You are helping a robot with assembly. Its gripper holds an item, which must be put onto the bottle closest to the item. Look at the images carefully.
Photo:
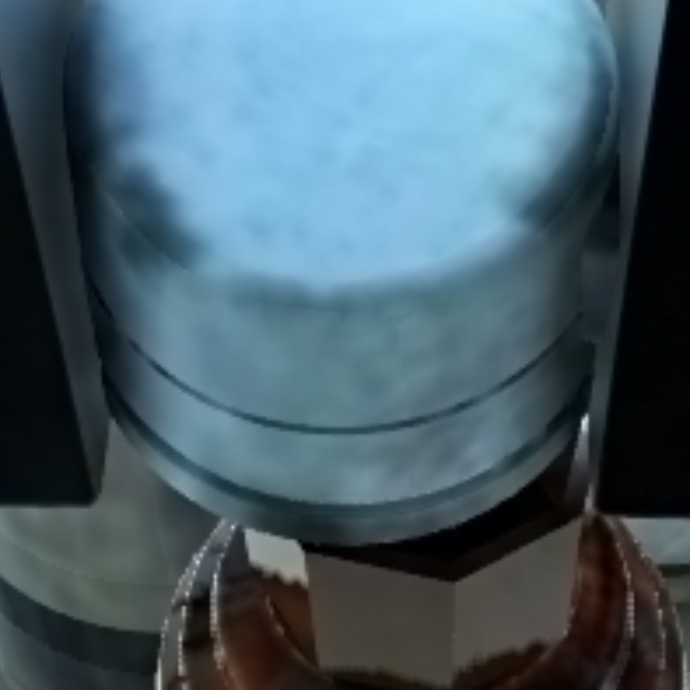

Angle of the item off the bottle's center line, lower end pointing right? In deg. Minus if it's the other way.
-1
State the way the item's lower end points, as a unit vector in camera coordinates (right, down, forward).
[-0.11, 0.40, 0.91]
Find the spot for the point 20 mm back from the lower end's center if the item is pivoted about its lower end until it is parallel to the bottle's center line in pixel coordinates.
[335, 64]
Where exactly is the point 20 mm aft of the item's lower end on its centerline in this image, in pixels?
[342, 76]
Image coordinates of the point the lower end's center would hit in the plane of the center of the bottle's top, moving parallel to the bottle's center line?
[360, 433]
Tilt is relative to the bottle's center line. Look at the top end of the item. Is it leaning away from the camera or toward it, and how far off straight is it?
Toward the camera, 2 degrees
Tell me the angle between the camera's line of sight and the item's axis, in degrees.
36 degrees
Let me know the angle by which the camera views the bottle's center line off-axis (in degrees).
35 degrees
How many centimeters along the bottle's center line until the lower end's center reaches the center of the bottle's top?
1.10 cm
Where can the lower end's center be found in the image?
[353, 324]
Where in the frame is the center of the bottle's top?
[422, 417]
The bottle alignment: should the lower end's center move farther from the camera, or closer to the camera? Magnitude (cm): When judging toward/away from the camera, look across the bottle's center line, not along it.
Farther, 0.11 cm
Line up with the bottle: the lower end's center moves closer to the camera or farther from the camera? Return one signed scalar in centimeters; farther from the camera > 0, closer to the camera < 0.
0.11
